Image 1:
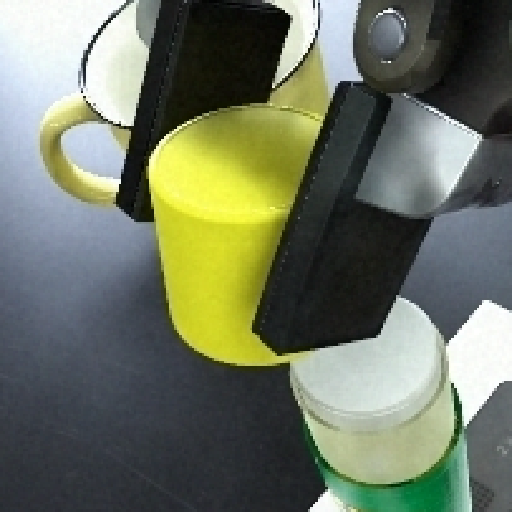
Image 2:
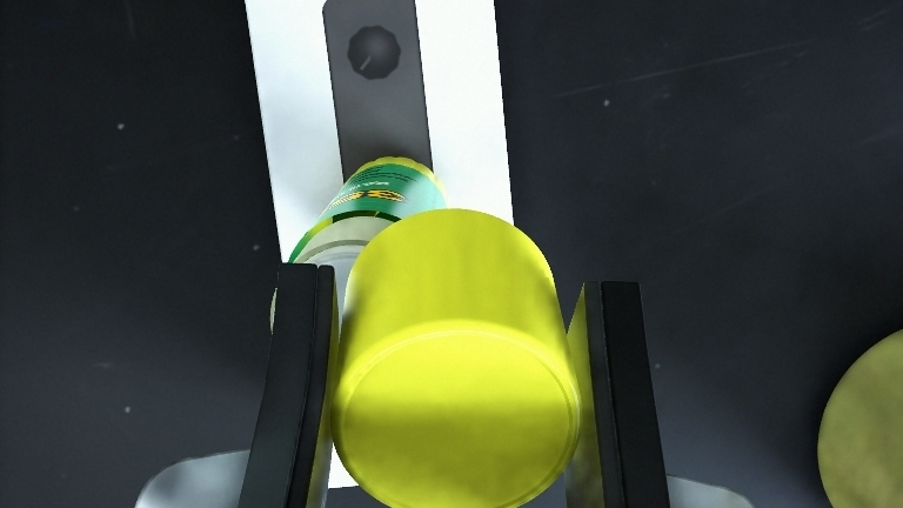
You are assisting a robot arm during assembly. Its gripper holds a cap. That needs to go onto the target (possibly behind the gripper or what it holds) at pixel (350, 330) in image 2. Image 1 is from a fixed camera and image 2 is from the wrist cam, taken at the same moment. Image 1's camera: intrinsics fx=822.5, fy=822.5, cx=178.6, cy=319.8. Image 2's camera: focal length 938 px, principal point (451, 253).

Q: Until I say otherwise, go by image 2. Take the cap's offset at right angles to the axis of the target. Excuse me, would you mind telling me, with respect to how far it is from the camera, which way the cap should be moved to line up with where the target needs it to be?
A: Farther from the camera

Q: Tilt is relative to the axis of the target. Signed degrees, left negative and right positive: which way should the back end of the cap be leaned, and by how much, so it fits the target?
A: -5°

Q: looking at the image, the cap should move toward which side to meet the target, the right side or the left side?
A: the left side

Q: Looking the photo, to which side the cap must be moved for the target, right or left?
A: Left

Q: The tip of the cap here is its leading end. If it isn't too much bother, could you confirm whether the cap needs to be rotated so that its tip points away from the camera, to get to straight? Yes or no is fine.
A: Yes
